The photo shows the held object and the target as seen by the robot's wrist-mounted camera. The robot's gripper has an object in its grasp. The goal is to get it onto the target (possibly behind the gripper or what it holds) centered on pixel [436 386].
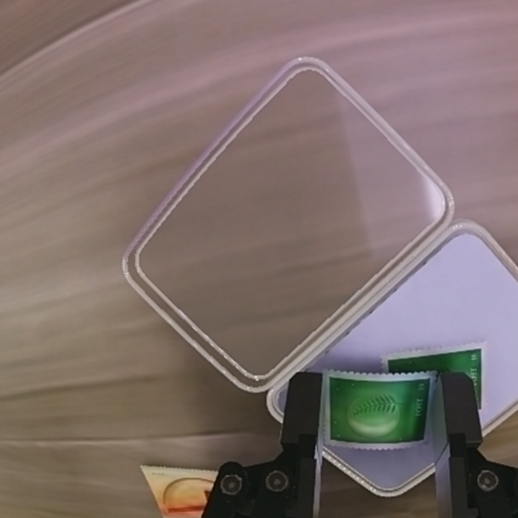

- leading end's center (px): (378, 409)
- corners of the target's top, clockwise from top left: (379, 353), (487, 340), (486, 414), (387, 427)
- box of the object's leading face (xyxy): [322, 368, 437, 444]
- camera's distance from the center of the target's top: 12.6 cm
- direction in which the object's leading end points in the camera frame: [0.02, -0.26, 0.97]
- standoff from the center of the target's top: 7 mm
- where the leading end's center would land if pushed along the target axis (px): (377, 396)

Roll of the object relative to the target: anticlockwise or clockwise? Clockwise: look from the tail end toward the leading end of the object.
clockwise

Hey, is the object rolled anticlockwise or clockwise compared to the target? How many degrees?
8° clockwise

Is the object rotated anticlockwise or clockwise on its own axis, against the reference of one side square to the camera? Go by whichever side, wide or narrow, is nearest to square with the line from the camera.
clockwise

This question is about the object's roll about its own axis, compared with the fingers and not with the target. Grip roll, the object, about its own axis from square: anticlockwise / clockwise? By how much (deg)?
0°

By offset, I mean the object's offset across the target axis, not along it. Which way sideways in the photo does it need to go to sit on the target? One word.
right

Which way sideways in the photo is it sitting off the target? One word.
left
